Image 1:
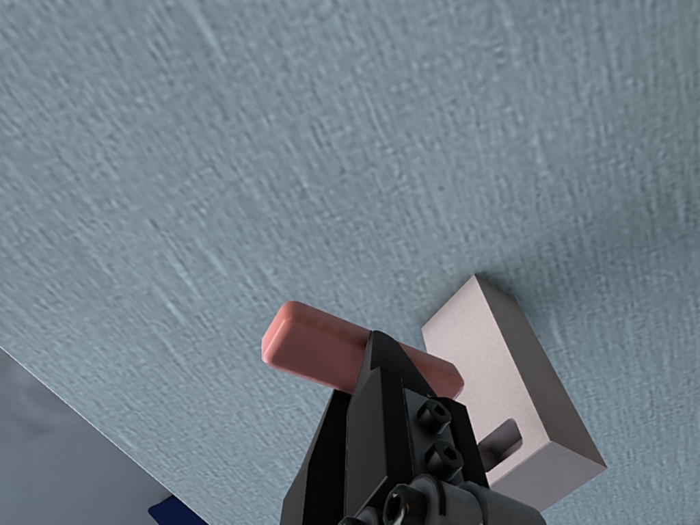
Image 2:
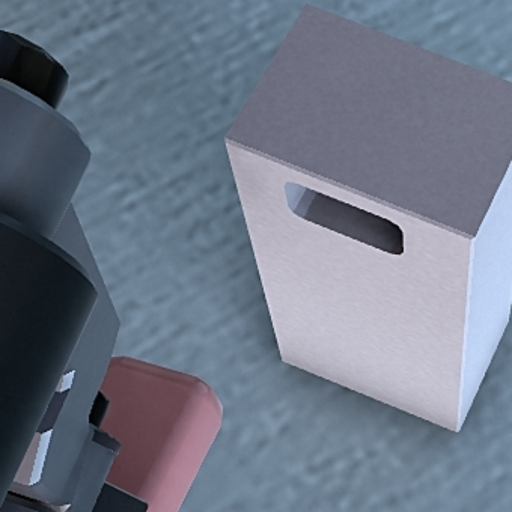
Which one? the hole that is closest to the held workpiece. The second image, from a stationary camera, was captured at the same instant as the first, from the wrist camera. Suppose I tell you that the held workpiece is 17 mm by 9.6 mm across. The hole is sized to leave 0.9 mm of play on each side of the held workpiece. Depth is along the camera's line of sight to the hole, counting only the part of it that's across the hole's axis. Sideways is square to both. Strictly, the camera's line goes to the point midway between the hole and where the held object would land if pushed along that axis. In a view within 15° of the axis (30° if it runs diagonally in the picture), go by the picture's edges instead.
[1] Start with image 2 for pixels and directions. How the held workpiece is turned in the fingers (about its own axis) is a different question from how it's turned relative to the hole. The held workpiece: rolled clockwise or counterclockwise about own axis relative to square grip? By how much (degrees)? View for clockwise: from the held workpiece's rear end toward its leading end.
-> 2 deg counterclockwise
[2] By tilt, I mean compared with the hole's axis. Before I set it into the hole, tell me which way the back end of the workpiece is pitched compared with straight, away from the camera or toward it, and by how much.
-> Toward the camera by 5°
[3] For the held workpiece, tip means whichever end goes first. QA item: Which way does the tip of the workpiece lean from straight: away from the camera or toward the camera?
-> The tip leans 5° away from the camera.
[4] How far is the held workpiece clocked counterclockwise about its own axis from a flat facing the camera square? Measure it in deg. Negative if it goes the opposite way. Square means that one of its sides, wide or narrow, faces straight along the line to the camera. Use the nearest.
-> +27
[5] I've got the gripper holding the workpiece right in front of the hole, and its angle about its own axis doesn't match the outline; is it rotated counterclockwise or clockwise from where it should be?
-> It's rotated 9° counterclockwise from where it should be.
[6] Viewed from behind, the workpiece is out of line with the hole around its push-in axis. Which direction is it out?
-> Counterclockwise
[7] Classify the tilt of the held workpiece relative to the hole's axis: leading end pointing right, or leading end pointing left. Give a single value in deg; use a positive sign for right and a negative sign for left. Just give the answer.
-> -2
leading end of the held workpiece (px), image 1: (448, 394)
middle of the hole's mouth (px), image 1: (498, 445)
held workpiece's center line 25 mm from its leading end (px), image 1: (378, 368)
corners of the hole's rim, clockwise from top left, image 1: (474, 445), (513, 415), (524, 444), (483, 475)
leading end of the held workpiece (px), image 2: (170, 376)
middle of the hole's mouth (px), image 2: (344, 219)
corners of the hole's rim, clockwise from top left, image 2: (282, 177), (402, 225), (403, 259), (289, 213)
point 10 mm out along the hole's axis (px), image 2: (313, 276)
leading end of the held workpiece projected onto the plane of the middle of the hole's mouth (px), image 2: (277, 188)
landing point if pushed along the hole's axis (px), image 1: (522, 430)
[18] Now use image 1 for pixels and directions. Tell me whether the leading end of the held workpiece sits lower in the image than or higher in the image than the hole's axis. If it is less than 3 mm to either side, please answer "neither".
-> higher
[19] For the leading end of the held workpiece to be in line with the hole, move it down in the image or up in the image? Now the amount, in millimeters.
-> 7 mm down
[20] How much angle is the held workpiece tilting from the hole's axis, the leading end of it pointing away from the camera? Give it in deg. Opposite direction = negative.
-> +1
